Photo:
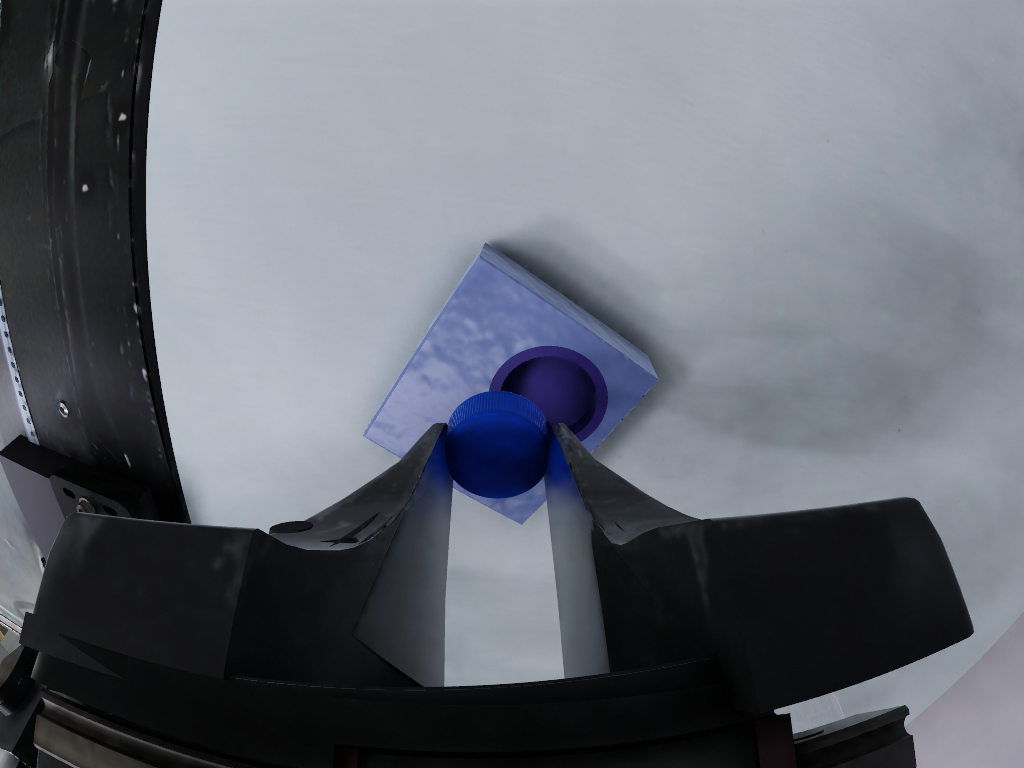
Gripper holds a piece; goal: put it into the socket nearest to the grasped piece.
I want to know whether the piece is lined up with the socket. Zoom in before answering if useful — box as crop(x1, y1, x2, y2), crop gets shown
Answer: crop(290, 250, 620, 580)
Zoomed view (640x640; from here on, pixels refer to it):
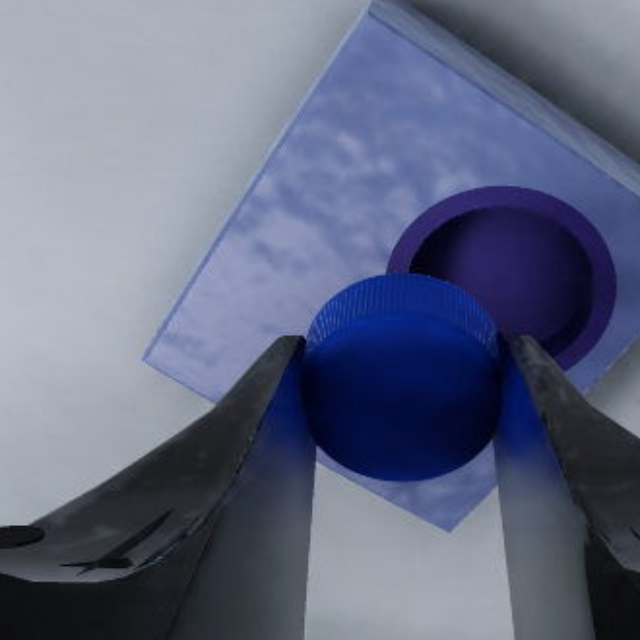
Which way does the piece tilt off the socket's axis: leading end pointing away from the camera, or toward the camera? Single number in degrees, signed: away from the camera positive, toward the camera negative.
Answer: 0
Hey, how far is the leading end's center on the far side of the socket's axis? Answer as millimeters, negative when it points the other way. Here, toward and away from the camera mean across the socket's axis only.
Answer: -0.4
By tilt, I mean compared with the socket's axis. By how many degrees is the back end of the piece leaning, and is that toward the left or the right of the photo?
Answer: 3°, toward the right.
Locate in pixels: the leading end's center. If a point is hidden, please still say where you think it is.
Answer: [402, 360]
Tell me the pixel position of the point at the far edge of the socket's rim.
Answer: [495, 372]
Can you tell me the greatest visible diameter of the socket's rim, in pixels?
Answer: 190
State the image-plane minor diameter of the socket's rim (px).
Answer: 165
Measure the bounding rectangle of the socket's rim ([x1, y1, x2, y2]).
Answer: [405, 206, 595, 372]
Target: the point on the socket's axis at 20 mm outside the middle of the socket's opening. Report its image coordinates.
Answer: [503, 355]
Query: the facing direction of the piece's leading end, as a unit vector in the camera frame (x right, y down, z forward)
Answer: [-0.01, -0.45, 0.89]
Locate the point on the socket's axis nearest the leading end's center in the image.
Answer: [503, 366]
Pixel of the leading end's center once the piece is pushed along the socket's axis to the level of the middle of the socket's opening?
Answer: [411, 288]
